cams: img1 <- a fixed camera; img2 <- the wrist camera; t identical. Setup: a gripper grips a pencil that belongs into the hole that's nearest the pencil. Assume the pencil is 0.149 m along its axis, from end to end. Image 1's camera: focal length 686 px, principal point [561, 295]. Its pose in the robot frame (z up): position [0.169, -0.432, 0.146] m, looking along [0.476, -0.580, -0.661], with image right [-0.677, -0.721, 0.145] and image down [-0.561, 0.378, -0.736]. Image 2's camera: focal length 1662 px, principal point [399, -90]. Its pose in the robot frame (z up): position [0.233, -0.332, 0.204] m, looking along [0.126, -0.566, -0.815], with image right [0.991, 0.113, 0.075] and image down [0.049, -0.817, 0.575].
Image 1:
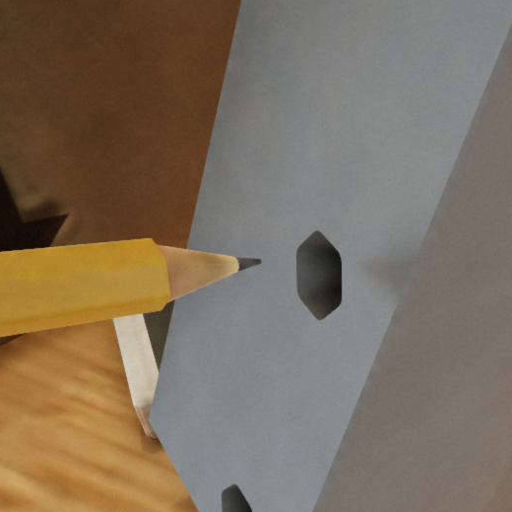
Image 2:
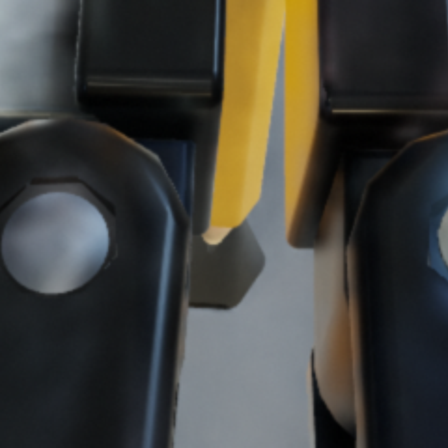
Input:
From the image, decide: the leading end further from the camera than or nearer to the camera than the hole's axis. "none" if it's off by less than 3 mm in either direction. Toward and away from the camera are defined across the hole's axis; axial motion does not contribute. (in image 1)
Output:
none
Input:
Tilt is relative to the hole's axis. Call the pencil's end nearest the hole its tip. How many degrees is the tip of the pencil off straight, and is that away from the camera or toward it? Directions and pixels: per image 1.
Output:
3°, toward the camera
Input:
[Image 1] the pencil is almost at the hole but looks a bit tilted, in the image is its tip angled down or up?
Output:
its tip is angled up.
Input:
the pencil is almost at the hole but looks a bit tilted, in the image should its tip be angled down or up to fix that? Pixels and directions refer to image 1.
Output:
its tip should be angled down.
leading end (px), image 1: [260, 261]
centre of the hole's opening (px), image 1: [318, 275]
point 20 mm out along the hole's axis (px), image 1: [156, 290]
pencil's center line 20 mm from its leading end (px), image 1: [67, 285]
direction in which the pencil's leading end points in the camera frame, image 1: [0.66, -0.16, 0.74]
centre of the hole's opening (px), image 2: [208, 257]
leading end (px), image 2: [211, 251]
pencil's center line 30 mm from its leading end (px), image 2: [227, 86]
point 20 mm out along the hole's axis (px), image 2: [216, 173]
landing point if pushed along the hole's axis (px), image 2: [208, 284]
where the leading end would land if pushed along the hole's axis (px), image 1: [323, 257]
